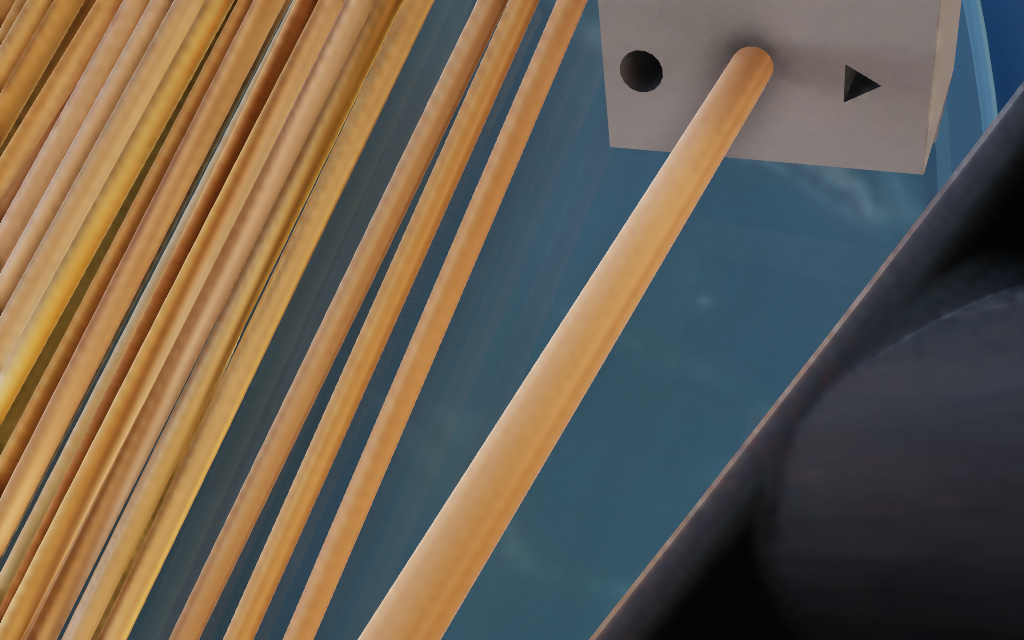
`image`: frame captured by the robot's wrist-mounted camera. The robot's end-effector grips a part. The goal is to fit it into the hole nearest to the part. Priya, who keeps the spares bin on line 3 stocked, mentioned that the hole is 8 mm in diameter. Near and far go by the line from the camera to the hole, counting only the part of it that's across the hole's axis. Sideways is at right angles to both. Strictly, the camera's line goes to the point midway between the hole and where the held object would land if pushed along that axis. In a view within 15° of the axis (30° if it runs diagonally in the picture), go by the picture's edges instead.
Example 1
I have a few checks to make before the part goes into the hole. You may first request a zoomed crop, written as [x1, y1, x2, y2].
[680, 0, 850, 170]
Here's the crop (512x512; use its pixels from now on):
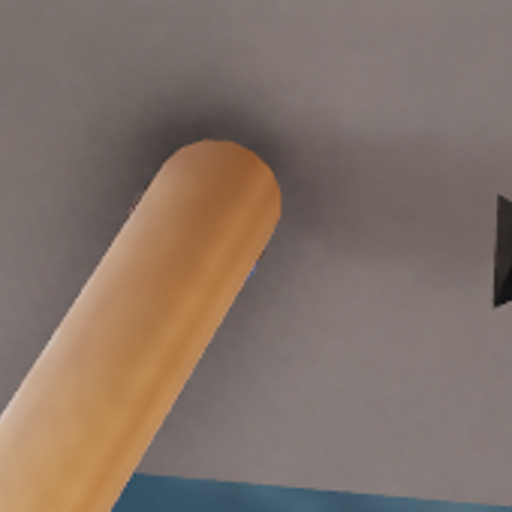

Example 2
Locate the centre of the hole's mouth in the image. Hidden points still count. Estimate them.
[195, 234]

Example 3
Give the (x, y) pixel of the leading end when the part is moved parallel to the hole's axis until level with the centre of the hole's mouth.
[231, 176]

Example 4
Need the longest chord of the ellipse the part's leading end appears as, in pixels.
129

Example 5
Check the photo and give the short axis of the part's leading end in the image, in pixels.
117

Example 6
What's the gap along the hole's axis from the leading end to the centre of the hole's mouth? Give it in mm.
3 mm

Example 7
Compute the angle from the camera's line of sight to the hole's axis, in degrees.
28

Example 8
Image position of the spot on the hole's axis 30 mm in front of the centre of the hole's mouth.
[46, 485]

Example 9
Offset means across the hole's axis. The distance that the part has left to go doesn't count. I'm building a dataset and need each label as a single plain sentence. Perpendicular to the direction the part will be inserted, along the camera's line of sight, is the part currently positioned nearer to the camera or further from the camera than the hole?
It is positioned nearer to the camera.

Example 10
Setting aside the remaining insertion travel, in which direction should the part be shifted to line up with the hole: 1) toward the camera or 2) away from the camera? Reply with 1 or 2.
2

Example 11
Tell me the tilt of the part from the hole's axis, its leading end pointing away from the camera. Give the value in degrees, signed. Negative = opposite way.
-1

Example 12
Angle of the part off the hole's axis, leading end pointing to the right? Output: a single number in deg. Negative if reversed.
0

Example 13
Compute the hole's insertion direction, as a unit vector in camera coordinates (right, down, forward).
[0.40, -0.58, 0.71]

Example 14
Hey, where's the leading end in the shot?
[219, 196]

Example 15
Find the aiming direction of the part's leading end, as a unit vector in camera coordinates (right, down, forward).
[0.41, -0.58, 0.70]

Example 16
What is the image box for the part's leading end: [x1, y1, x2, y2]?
[157, 136, 283, 255]

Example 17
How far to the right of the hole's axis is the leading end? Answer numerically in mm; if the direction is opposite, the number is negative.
0

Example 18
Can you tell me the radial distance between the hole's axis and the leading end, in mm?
4
